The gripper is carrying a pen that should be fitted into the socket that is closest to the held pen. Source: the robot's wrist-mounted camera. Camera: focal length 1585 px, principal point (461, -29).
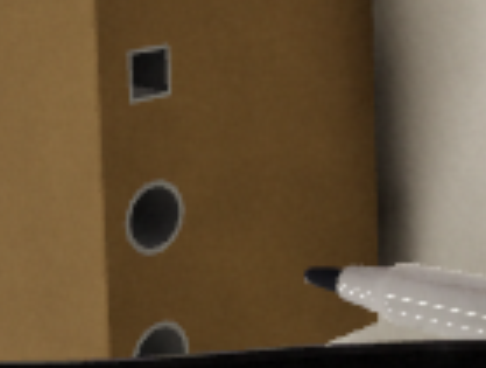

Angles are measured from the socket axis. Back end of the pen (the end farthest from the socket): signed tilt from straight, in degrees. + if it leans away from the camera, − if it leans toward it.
6°

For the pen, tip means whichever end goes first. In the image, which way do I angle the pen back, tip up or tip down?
Tip up

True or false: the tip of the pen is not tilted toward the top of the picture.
True
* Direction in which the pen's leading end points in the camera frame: [-0.84, -0.06, 0.54]
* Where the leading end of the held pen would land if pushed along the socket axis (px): (157, 234)
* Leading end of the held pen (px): (305, 273)
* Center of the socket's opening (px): (155, 217)
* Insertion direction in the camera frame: [-0.77, -0.07, 0.63]
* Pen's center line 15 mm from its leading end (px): (395, 292)
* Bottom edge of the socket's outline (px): (146, 248)
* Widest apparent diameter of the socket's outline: 63 px
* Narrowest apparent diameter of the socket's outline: 47 px

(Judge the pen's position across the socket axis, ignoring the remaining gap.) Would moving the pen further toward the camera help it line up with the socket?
Yes
